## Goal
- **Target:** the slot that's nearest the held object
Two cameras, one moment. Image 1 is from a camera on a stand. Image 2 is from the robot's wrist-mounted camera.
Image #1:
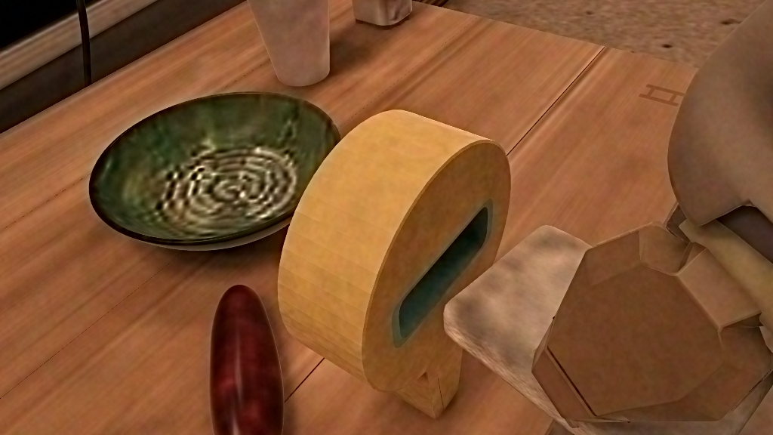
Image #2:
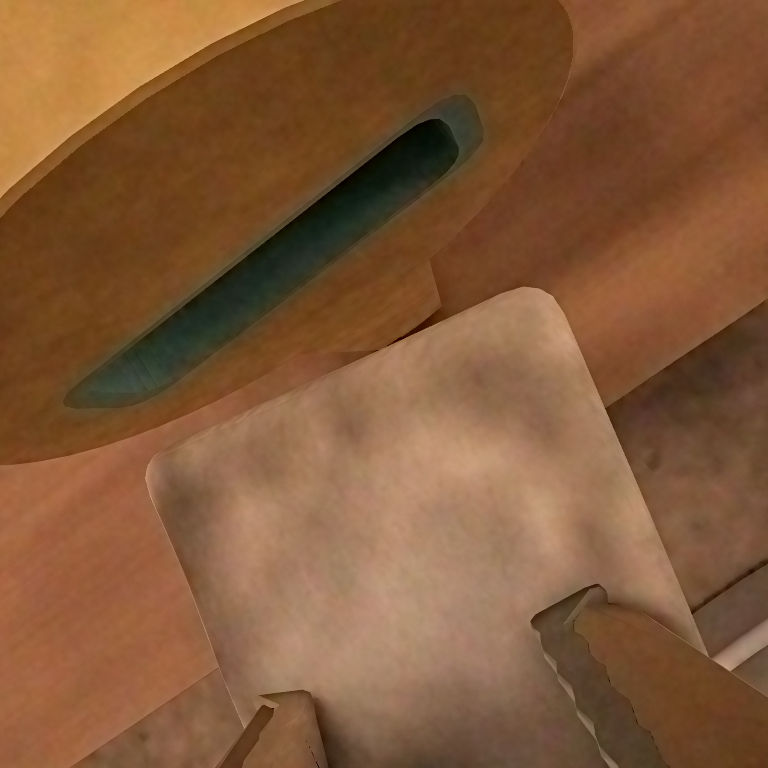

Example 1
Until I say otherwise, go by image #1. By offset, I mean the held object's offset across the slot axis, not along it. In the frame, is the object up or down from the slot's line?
It's up from the line in the frame.
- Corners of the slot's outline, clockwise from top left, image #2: (71, 391), (439, 105), (464, 160), (157, 393)
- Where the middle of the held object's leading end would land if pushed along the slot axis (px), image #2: (262, 253)
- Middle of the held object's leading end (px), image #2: (339, 370)
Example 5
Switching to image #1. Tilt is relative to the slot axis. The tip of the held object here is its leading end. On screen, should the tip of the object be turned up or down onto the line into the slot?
down
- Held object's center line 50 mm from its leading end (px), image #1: (590, 339)
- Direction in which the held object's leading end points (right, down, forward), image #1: [-0.67, -0.48, 0.56]
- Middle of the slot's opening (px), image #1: (446, 269)
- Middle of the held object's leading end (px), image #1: (493, 272)
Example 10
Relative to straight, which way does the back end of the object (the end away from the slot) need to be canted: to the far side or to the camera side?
Far side
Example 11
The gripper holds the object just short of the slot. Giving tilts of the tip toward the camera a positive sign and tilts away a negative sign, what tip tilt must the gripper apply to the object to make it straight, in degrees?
+6°
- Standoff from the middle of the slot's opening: 23.6 mm
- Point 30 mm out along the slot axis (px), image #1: (503, 296)
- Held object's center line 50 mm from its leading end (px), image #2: (462, 666)
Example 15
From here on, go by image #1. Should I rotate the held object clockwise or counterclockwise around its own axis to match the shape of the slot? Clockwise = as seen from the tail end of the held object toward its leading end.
Clockwise
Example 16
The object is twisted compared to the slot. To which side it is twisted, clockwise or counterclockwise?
Counterclockwise
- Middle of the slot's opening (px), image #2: (277, 270)
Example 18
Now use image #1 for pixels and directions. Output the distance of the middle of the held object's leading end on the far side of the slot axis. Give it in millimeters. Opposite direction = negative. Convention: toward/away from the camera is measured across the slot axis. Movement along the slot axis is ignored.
-7.3
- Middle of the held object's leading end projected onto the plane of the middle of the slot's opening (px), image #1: (448, 251)
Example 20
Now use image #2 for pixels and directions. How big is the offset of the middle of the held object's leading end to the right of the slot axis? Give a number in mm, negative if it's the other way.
-0.5
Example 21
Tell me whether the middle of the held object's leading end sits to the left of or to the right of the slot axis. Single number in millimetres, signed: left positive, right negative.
+0.5
